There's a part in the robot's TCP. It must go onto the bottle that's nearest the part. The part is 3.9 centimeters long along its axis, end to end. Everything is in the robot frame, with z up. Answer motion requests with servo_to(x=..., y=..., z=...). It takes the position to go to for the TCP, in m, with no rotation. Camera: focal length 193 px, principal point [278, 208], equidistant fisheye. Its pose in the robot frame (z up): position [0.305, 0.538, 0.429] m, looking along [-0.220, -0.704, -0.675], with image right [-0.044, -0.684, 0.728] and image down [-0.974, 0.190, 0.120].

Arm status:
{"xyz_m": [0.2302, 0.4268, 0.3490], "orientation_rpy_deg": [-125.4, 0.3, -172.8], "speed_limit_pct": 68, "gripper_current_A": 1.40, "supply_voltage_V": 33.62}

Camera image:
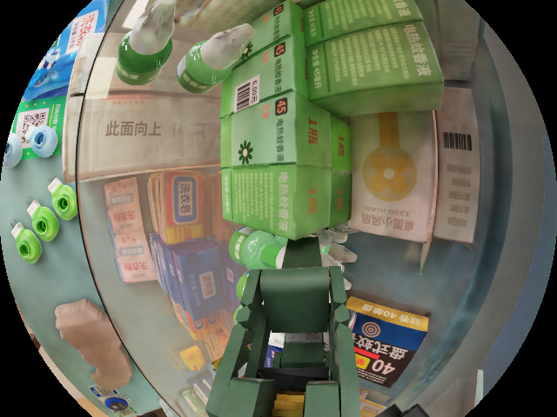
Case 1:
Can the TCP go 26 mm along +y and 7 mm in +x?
servo_to(x=0.2372, y=0.4528, z=0.3490)
